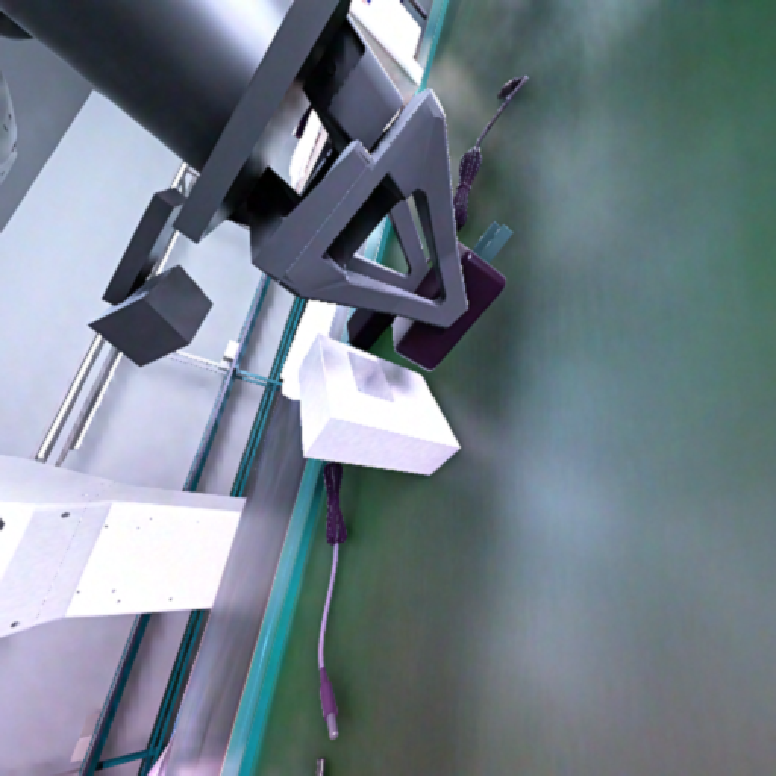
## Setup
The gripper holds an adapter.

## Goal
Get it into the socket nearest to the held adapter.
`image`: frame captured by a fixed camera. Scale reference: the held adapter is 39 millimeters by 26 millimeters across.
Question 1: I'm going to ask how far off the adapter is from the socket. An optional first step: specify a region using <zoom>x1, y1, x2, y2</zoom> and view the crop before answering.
<zoom>270, 180, 520, 430</zoom>
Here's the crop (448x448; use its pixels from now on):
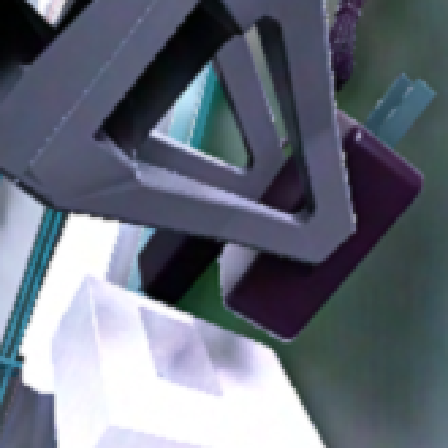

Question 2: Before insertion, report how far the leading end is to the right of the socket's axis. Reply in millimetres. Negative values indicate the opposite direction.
9.2

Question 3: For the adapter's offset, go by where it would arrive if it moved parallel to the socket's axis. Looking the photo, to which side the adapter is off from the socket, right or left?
Right

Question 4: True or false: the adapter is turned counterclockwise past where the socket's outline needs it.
False

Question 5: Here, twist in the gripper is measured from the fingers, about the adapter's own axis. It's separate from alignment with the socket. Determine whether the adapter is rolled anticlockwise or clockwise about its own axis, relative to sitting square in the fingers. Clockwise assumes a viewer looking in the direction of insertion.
Clockwise

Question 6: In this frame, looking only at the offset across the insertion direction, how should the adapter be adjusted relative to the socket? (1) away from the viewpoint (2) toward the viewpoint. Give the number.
2

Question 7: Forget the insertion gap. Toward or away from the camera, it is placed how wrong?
Too far away from the camera

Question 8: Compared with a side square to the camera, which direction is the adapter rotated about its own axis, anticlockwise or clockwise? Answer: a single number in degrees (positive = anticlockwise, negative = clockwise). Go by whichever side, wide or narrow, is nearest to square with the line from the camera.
20

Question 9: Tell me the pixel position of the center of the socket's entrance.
(180, 350)

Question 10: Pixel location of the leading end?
(249, 301)

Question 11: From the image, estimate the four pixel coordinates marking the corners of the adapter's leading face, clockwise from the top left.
(216, 261), (273, 296), (287, 347), (220, 308)

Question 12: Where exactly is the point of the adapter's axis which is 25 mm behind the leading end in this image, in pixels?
(297, 240)

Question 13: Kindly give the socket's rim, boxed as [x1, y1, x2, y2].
[137, 304, 225, 399]

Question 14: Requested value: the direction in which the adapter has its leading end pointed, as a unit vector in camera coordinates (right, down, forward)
[-0.55, 0.69, 0.47]

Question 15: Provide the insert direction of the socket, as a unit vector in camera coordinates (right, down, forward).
[-0.55, 0.70, 0.46]

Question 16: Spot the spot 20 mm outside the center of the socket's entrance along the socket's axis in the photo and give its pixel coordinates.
(211, 306)

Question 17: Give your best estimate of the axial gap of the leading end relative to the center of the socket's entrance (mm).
27.4

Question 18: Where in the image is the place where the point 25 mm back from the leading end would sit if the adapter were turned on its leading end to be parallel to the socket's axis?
(296, 240)
